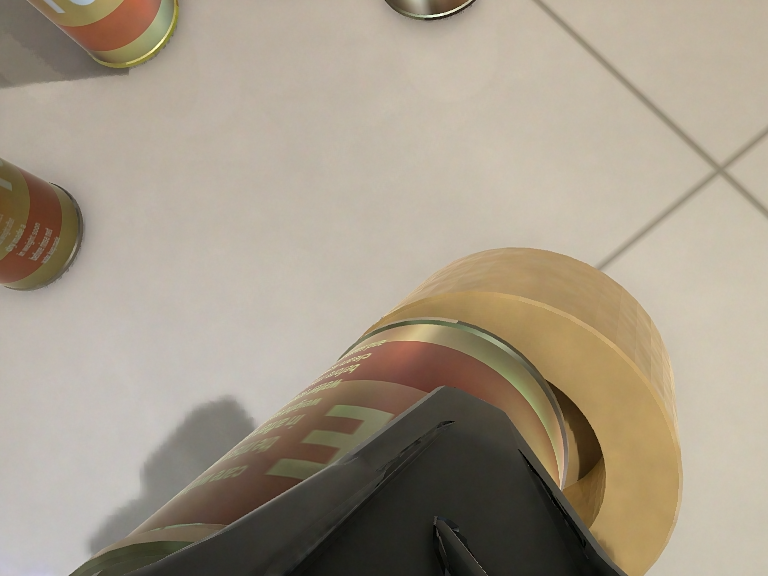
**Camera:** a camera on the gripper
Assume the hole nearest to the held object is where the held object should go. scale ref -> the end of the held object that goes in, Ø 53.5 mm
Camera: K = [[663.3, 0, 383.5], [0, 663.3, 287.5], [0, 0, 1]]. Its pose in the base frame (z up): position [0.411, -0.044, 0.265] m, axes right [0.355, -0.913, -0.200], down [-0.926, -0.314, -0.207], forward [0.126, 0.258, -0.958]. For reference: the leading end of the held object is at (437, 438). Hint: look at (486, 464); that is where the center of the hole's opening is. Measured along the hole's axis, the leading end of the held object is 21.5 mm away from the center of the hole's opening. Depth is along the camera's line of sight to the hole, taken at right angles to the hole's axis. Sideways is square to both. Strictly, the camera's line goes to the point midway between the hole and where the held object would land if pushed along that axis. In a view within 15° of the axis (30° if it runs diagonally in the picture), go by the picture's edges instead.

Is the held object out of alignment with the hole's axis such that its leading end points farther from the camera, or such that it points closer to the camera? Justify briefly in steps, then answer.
If it were straight, the held object would be seen about 33° from end-on
It's seen about 29° from end-on
Its rear end leans 33 - 29 = 4° closer to the camera, so its leading end points farther from the camera
Final answer: farther
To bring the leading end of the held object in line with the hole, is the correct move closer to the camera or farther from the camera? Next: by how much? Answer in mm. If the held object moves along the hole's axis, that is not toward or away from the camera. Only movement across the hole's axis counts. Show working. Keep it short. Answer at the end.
Leading end at (437, 438), hole at (486, 464)
Gap along the axis ≈ 21.5 mm
Pushed straight in, it lands at (462, 396)
Its miss has a component of 48.9 px closer to the camera
Scale that way ≈ 3.57 px/mm
Offset = 48.9 / 3.57 = 13.7 mm
Final answer: farther, 13.7 mm
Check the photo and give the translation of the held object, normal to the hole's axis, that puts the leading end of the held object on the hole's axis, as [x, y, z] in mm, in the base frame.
[-13.3, -10.2, -7.4]
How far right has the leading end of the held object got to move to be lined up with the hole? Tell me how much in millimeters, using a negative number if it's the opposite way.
12.2
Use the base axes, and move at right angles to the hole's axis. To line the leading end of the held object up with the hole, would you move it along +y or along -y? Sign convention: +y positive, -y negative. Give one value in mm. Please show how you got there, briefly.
Move right ≈ 12.2 mm, along [-0.12, -0.99, -0.06]
Move farther from the camera ≈ 13.7 mm, along [-0.86, 0.14, -0.49]
y: 12.2 × -0.99 + 13.7 × 0.14 = -10.2 mm
Final answer: -10.2
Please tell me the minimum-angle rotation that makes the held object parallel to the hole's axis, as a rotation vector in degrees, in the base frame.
[-1, -4, -1]
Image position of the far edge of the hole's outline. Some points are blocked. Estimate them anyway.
(444, 544)
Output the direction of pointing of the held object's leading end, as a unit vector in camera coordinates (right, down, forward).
[0.32, -0.22, 0.92]
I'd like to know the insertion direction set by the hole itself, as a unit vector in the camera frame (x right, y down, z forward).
[0.35, -0.27, 0.90]
